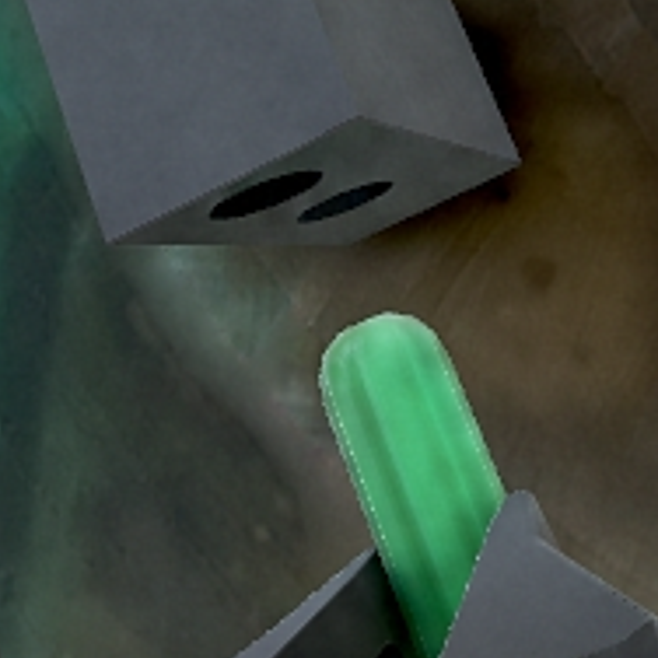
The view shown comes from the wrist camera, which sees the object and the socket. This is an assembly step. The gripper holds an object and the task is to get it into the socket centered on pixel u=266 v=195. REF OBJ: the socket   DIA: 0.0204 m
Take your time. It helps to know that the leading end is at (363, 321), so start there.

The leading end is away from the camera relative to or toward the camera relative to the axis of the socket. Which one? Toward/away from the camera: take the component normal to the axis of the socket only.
toward

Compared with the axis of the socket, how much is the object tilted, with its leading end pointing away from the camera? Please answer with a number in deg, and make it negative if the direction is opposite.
2

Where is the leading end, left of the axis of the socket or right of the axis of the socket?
right

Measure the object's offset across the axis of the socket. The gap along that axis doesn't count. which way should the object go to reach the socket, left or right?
left
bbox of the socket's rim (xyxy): [208, 170, 323, 219]
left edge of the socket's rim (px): (208, 217)
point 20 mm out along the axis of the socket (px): (307, 305)
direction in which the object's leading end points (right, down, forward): [-0.38, -0.89, 0.25]

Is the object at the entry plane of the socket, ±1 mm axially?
no
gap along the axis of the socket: 27 mm
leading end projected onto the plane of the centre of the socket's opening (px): (300, 156)
